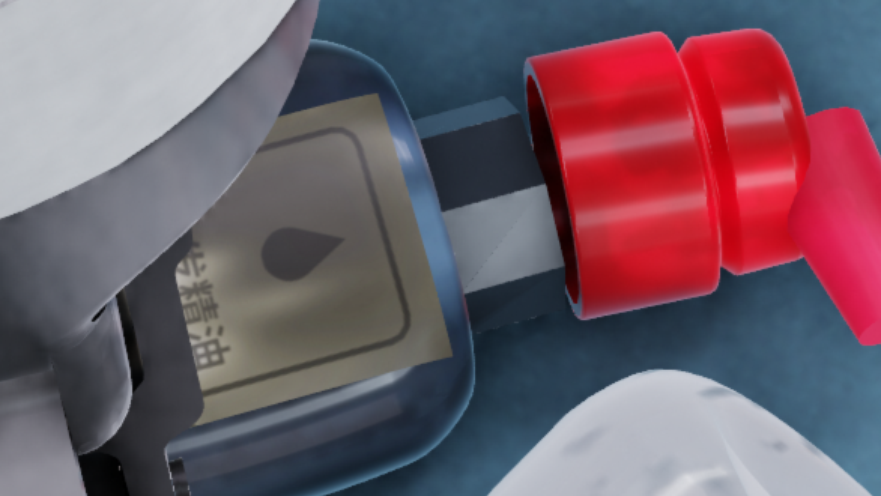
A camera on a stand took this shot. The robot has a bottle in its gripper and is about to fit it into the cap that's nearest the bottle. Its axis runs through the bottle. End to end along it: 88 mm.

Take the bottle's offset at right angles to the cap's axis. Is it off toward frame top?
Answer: No
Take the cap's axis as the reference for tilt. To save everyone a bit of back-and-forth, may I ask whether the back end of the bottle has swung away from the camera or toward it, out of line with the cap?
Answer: Toward
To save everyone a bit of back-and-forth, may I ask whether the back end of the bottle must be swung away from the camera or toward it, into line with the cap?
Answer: Away
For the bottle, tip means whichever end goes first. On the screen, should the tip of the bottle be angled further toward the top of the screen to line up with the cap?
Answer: No
